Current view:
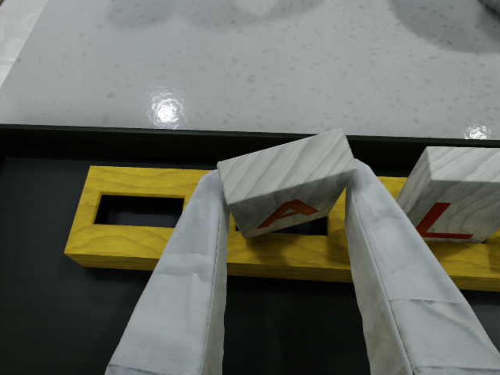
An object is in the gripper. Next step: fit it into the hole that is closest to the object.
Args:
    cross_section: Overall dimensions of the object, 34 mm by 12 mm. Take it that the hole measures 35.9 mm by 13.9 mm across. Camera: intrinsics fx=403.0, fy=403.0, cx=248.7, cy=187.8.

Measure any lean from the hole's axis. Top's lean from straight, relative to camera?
12° toward the camera.
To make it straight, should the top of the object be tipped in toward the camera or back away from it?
It should be tipped 12 degrees back away from the camera.
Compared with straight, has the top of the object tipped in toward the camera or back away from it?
It has tipped 12 degrees in toward the camera.
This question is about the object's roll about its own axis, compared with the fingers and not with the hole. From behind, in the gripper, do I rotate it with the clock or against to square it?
with
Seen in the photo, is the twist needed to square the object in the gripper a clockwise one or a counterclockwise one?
It's a clockwise twist.
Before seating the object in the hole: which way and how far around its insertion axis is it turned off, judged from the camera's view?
counterclockwise 19°
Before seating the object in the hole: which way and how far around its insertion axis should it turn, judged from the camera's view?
clockwise 19°
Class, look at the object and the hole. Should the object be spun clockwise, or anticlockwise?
clockwise
